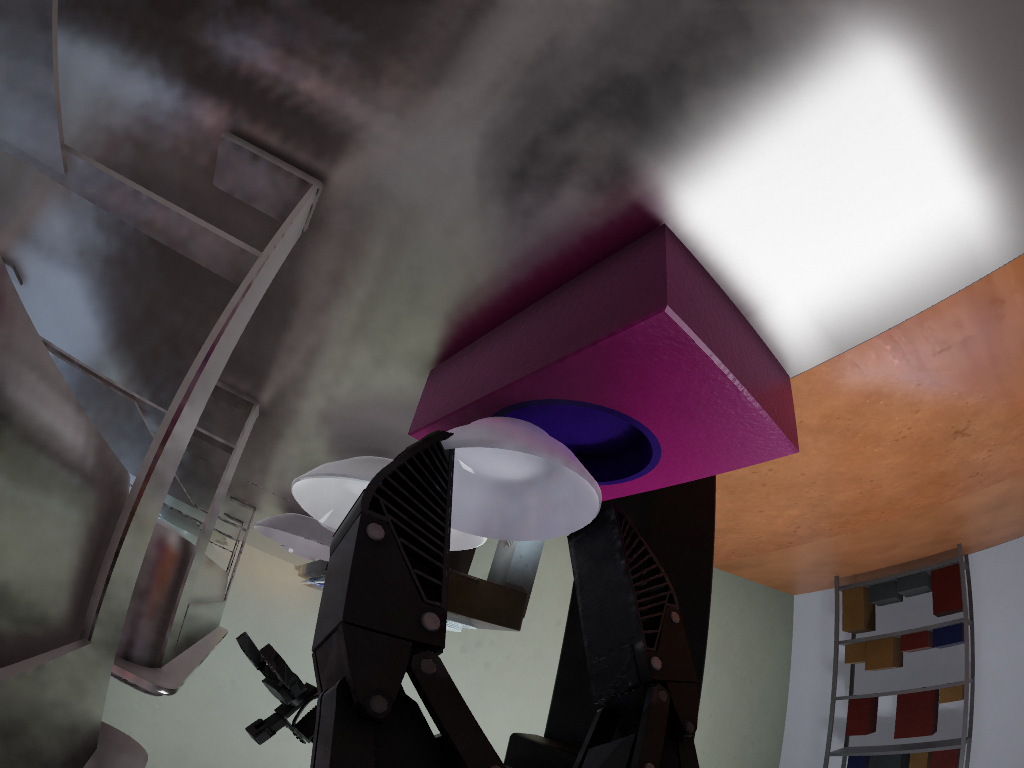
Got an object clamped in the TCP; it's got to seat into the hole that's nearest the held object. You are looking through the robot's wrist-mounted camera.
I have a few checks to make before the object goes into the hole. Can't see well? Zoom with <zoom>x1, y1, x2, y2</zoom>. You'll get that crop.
<zoom>260, 160, 740, 640</zoom>
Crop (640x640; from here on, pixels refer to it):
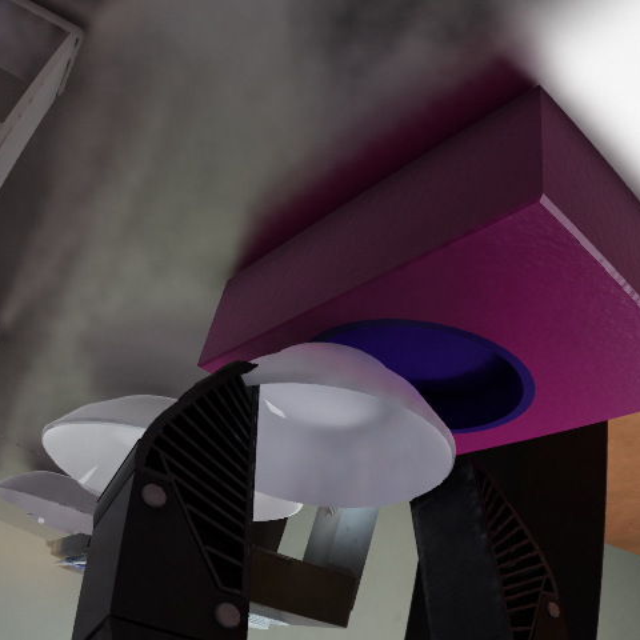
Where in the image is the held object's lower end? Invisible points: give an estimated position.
[329, 380]
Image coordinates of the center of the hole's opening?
[416, 385]
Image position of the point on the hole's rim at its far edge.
[402, 426]
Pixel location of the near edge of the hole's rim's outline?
[433, 330]
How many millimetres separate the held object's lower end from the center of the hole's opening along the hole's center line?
7.2 mm
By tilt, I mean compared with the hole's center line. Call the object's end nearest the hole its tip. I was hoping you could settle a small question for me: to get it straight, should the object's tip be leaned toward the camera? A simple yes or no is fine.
Yes
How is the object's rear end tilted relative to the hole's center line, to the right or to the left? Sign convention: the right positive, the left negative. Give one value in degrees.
5
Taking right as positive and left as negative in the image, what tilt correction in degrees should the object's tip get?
5°
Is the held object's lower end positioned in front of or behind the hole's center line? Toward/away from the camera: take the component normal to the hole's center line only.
In front
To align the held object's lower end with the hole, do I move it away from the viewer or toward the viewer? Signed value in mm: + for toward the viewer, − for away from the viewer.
-6.8
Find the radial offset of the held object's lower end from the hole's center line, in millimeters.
25.7 mm
